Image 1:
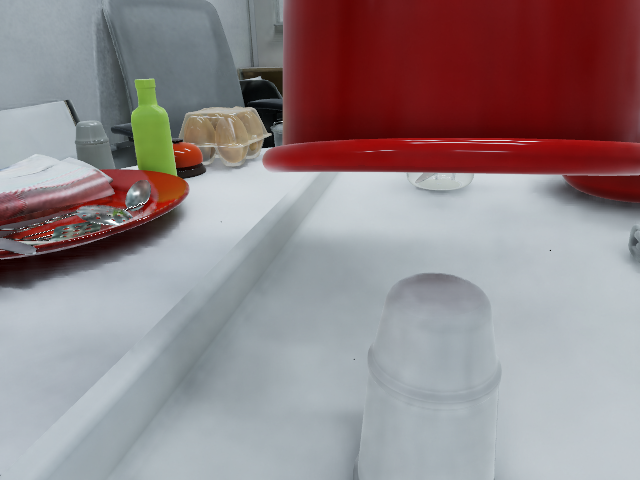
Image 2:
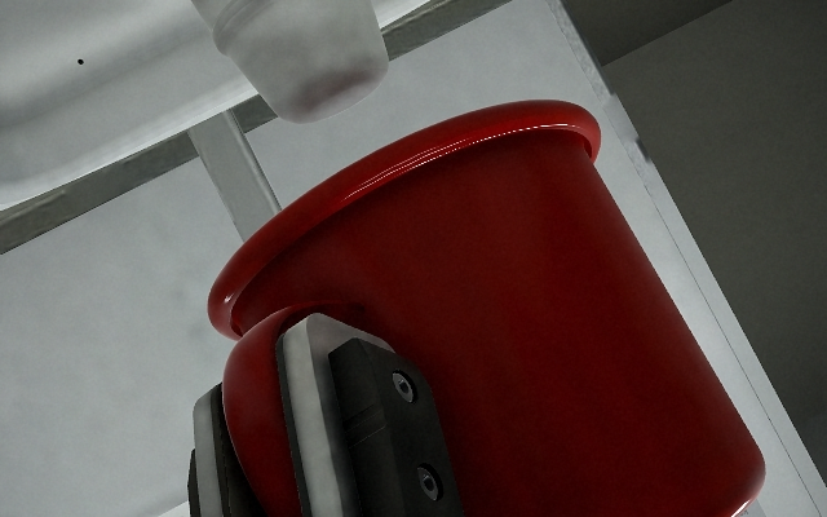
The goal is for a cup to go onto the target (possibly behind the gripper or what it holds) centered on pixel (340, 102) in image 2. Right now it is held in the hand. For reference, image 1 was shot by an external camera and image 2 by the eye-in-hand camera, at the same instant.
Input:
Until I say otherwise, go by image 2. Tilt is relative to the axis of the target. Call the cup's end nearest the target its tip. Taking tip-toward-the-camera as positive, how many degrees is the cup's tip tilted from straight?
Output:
-13 degrees

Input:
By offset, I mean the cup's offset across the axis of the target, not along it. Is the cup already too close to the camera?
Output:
Yes

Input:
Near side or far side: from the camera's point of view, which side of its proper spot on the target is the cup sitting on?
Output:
Near side
